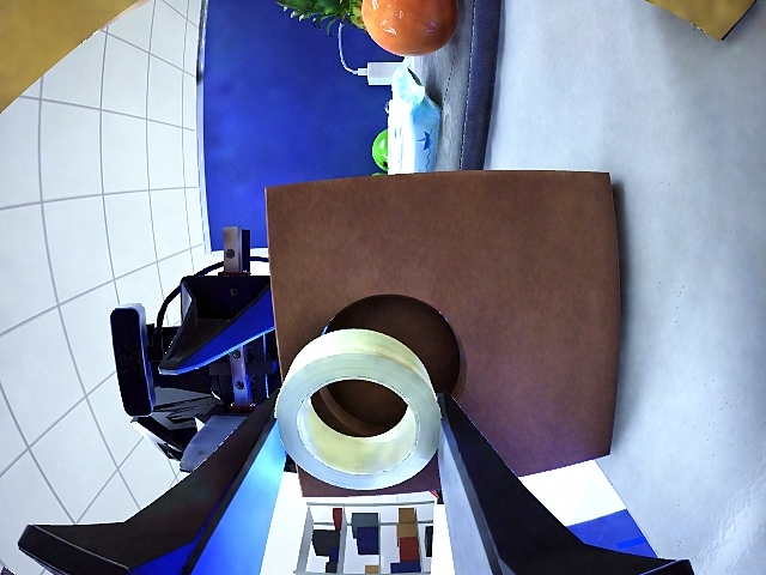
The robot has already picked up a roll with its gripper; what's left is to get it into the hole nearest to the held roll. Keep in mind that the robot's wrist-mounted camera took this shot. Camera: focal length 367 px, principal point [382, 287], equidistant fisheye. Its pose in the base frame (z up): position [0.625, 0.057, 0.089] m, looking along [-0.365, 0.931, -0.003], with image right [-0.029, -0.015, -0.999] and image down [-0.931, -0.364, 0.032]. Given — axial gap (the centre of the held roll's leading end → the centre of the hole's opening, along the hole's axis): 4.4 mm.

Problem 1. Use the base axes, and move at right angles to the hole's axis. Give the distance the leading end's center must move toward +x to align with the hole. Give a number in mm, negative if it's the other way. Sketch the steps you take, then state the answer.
Move to the right ≈ 9.5 mm, along [-0.08, -0.03, -1.00]
Move further from the camera ≈ -7.6 mm, along [-0.94, -0.32, 0.08]
x: 9.5 × -0.08 + -7.6 × -0.94 = 6.4 mm
=> +6.4
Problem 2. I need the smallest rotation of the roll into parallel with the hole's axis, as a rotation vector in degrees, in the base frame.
[0, 0, 10]
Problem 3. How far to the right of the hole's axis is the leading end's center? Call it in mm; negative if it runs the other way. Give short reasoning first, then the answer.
Leading end at [359, 397], hole at [391, 371]
Gap along the axis ≈ 4.4 mm
Pushed straight in, it lands at [359, 392]
Its miss has a component of 30.1 px to the left
Scale that way ≈ 3.16 px/mm
Offset = 30.1 / 3.16 = 9.5 mm
=> -9.5
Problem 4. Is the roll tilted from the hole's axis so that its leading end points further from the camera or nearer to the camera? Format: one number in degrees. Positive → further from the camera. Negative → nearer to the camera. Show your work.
If it were straight, the roll would be seen about 20° from end-on
It's seen about 30° from end-on
Its rear end leans 30 - 20 = 10° further from the camera, so its leading end points nearer to the camera
=> -10
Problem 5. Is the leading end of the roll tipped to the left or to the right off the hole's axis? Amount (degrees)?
Left, 1°
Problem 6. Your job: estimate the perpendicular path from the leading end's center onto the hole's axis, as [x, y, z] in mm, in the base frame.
[6.5, 2.2, -10.1]
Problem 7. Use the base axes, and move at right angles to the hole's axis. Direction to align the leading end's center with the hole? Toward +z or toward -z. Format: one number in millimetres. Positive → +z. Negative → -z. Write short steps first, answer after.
Move to the right ≈ 9.5 mm, along [-0.08, -0.03, -1.00]
Move further from the camera ≈ -7.6 mm, along [-0.94, -0.32, 0.08]
z: 9.5 × -1.0 + -7.6 × 0.08 = -10.1 mm
=> -10.1
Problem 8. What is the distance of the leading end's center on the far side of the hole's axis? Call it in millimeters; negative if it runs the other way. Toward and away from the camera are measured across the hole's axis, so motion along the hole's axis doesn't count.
+7.6
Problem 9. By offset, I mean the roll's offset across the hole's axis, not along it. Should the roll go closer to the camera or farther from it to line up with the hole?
Closer
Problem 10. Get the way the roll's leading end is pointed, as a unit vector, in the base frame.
[-0.14, 0.99, 0.01]
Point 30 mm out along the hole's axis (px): [394, 406]
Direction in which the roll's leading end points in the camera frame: [-0.02, -0.23, 0.97]
